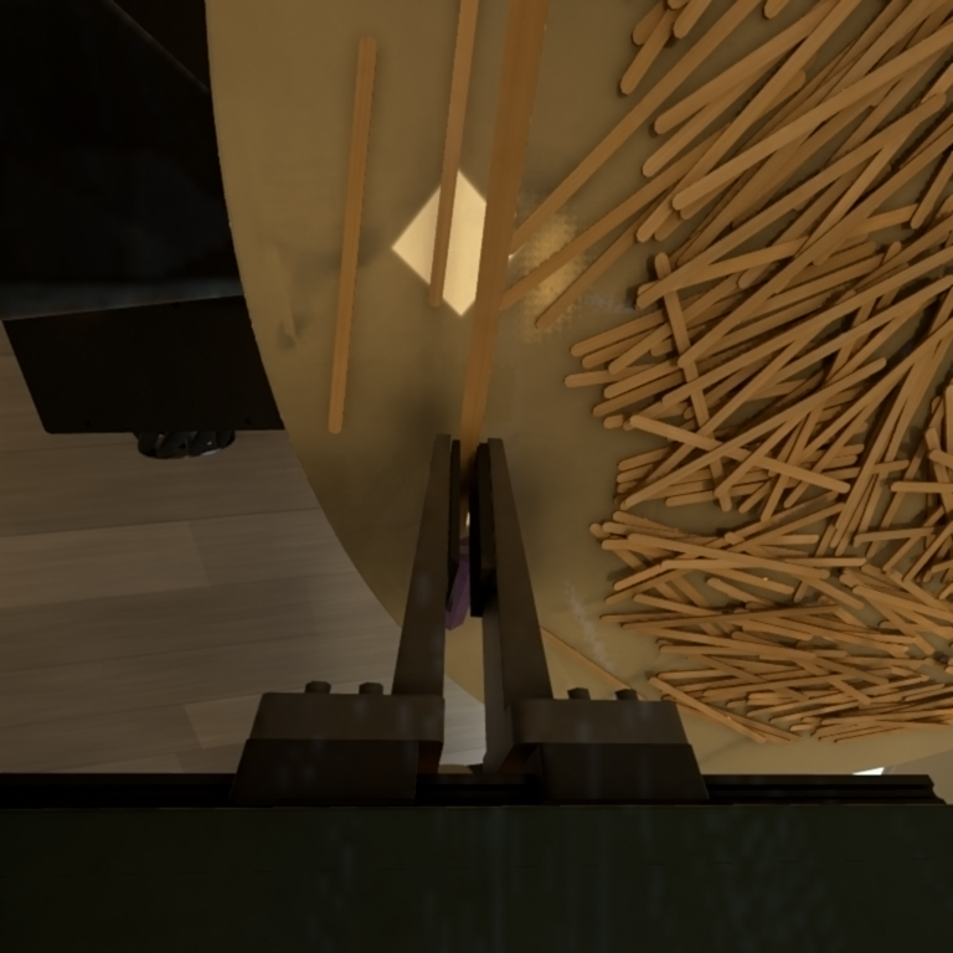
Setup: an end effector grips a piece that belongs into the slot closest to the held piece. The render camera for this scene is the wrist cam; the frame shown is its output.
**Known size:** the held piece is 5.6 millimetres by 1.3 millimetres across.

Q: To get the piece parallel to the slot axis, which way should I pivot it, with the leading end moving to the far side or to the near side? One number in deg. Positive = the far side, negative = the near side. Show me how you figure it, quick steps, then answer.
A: If it were straight, the piece would be seen about 39° from end-on
It's seen about 38° from end-on
Its rear end leans 39 - 38 = 1° to the near side, so its leading end points to the far side
Answer: -1
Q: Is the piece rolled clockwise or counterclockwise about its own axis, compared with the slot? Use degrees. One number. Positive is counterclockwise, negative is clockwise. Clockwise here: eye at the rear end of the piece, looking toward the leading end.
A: -15
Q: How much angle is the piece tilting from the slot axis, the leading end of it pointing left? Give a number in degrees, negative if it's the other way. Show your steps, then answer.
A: Leading end at (456, 532)
50 mm back along its center line: (473, 413)
If it were straight, that would be at (487, 415)
The difference has a component of 14.0 px left
At about 3.87 px/mm, that's 14.0 / 3.87 = 3.6 mm
Its rear end leans asin(3.6 / 50) = 4° that way, so its leading end points right
Answer: -4
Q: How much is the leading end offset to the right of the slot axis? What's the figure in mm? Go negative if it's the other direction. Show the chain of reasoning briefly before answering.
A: Leading end at (456, 532), slot at (470, 550)
Gap along the axis ≈ 11.0 mm
Pushed straight in, it lands at (451, 551)
Its miss has a component of 17.1 px left
Scale that way ≈ 2.8 px/mm
Offset = 17.1 / 2.8 = 6.1 mm
Answer: -6.1
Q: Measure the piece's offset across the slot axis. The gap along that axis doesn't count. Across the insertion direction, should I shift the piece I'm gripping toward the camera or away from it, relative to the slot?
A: I should shift it away from the camera.
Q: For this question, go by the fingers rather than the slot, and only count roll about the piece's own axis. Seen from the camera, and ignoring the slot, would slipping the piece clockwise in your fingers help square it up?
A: No
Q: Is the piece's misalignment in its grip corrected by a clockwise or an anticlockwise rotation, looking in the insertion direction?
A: Anticlockwise
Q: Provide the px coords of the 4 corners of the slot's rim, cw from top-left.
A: (460, 546), (479, 547), (479, 553), (460, 552)
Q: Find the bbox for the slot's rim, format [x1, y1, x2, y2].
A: [460, 546, 479, 553]
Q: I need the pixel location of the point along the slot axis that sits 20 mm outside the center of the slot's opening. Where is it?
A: (481, 514)
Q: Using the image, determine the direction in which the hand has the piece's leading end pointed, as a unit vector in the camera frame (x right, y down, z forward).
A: [-0.12, 0.70, 0.70]
